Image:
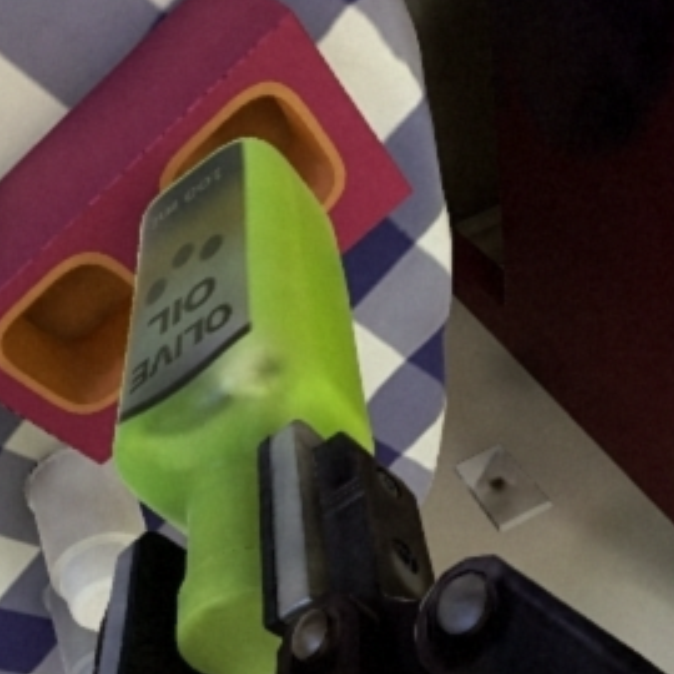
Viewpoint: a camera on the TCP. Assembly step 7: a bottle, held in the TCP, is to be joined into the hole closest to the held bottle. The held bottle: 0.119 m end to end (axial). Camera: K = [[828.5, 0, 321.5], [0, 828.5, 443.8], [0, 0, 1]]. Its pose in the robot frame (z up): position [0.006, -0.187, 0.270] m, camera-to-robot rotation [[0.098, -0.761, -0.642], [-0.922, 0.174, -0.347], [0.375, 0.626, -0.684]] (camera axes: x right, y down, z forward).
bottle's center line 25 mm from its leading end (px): (245, 283)
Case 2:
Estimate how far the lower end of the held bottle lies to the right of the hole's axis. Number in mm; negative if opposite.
-15
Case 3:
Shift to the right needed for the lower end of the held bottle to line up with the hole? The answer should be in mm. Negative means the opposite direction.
+15
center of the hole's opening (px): (256, 183)
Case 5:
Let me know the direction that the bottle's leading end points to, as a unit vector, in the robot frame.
[0.04, -0.26, -0.97]
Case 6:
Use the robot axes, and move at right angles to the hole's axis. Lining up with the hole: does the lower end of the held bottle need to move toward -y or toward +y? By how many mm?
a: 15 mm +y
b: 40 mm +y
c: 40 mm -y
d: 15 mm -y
d
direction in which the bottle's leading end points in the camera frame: [-0.12, -0.68, 0.72]
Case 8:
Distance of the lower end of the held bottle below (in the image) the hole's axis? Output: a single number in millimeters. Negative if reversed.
-5
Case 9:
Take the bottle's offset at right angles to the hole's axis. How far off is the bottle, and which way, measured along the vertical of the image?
5 mm toward the top
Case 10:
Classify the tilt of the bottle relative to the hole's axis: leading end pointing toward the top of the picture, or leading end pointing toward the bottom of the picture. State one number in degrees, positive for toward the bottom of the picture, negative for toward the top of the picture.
-1
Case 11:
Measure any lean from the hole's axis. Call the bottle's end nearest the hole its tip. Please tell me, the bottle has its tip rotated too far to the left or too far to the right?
Too far to the right.
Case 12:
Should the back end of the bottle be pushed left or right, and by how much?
Right, 15°
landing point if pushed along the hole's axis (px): (203, 175)
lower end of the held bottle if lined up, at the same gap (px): (297, 235)
